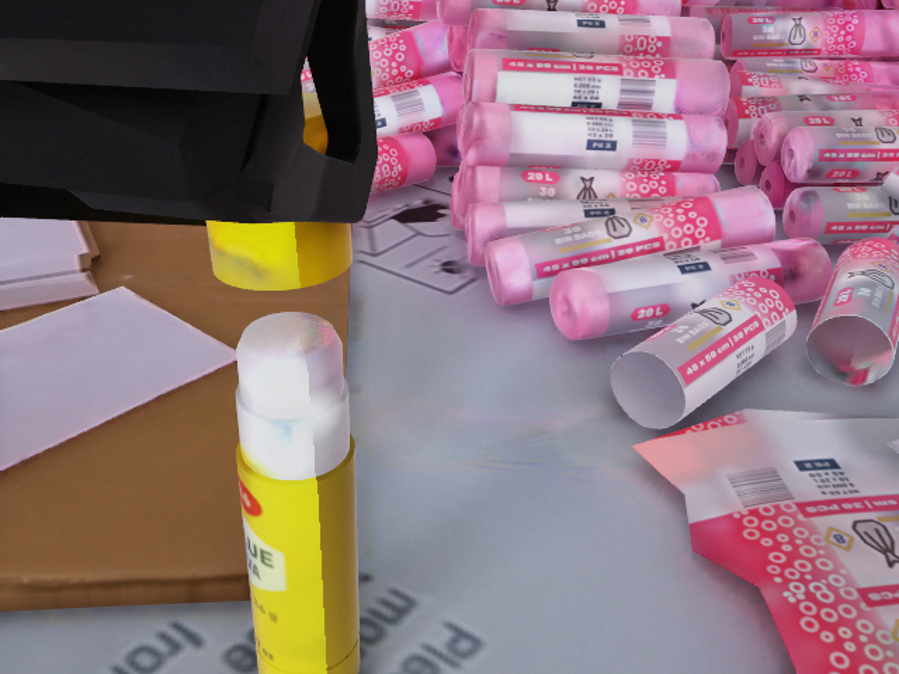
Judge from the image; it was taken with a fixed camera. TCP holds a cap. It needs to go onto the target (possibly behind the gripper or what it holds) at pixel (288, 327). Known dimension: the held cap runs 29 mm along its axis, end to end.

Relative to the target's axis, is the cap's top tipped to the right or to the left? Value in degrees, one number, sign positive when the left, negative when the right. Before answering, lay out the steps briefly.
Lower end at (283, 262)
10 mm back along its center line: (278, 211)
If it were straight, that would be at (280, 212)
The difference has a component of 2.1 px to the left
At about 5.6 px/mm, that's 2.1 / 5.6 = 0.4 mm
Its top leans asin(0.4 / 10) = 2° that way, so its lower end points to the right
So: 2
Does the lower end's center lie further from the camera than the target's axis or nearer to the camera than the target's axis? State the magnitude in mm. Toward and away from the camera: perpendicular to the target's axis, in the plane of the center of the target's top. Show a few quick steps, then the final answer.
Lower end at (283, 262), target at (288, 327)
Gap along the axis ≈ 14.0 mm
Pushed straight on, it lands at (287, 327)
Its miss has a component of 0.2 px nearer to the camera
Scale that way ≈ 2.54 px/mm
Offset = 0.2 / 2.54 = 0.1 mm
So: 0.1 mm nearer
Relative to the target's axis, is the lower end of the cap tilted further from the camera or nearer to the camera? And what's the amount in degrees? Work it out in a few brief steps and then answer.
If it were straight, the cap would be seen about 64° from end-on
It's seen about 68° from end-on
Its top leans 68 - 64 = 4° further from the camera, so its lower end points nearer to the camera
So: 4 degrees nearer
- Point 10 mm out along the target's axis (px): (285, 281)
